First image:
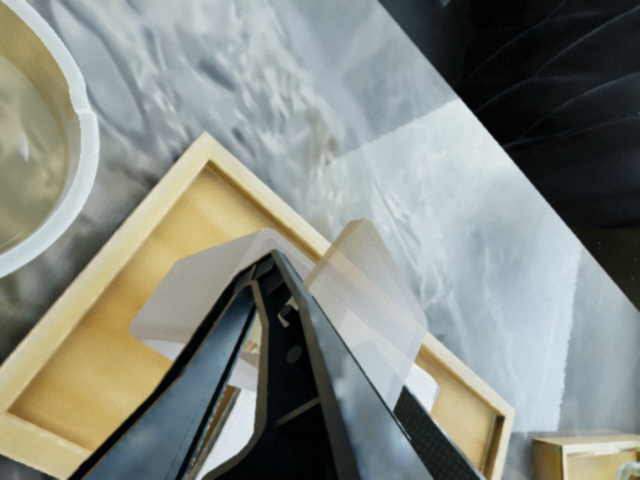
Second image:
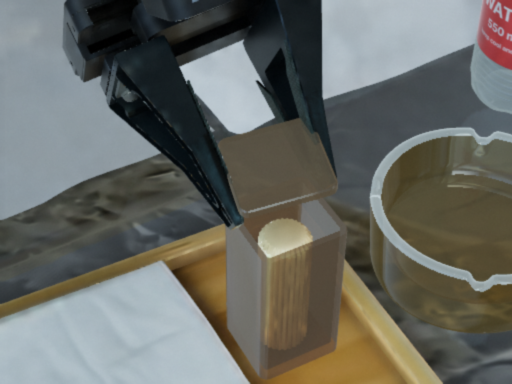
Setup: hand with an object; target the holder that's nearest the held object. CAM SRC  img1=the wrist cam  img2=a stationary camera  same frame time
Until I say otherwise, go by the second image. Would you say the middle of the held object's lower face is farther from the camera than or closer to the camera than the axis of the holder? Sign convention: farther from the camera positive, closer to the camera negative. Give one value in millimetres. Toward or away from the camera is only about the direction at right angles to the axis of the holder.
-1.9
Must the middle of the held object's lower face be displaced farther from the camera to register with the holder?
yes
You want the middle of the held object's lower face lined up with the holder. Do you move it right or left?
right
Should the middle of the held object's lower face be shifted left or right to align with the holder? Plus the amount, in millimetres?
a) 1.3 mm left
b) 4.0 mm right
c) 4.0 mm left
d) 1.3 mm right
b
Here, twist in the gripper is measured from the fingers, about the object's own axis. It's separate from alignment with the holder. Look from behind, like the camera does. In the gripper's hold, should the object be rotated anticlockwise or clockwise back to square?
It should be rotated anticlockwise by 12.0 degrees.
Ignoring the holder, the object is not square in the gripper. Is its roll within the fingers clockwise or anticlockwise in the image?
Clockwise
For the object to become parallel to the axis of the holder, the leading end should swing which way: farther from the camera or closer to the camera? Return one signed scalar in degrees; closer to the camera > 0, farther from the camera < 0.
9.4
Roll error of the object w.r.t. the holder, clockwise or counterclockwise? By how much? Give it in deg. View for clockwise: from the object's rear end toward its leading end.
12.5 degrees clockwise
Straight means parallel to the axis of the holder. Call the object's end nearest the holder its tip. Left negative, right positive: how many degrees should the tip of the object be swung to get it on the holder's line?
-4.7°
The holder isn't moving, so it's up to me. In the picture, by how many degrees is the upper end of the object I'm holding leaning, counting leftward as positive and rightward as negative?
4.7°
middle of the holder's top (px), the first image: (283, 315)
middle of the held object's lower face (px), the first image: (358, 325)
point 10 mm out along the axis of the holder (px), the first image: (302, 314)
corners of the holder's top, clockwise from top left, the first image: (265, 220), (354, 296), (301, 411), (189, 339)
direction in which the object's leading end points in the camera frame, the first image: [-0.73, 0.13, 0.67]
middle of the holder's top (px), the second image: (285, 218)
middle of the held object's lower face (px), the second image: (277, 168)
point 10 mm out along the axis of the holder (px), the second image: (286, 200)
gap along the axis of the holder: 28.9 mm
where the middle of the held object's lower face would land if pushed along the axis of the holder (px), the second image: (275, 220)
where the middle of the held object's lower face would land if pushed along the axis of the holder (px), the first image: (293, 324)
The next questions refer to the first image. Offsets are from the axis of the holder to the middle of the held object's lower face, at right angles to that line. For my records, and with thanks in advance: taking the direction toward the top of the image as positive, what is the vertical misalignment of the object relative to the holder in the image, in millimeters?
-2.7 mm
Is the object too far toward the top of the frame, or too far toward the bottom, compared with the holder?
Too far toward the bottom
